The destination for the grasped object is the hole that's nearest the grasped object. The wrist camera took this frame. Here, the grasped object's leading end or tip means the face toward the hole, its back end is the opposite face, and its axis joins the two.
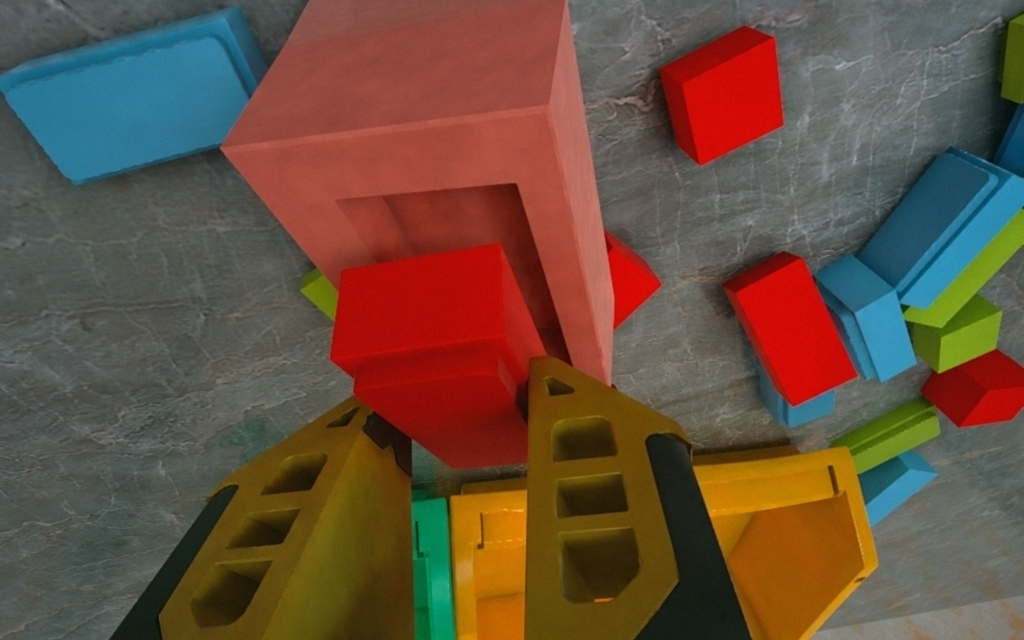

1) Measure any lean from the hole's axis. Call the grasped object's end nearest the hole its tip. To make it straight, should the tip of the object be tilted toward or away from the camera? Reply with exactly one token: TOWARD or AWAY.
AWAY
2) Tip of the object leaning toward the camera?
Yes
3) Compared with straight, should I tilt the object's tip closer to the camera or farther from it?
Farther from the camera.
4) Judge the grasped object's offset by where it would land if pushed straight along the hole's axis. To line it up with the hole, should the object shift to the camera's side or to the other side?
the camera's side
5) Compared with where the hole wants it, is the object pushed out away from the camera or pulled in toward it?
Pushed out
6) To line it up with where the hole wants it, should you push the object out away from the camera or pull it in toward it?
Pull in
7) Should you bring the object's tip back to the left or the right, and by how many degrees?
The right, 10°
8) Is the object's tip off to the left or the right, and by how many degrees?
The left, 10°
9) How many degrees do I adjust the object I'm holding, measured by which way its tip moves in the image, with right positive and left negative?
10°
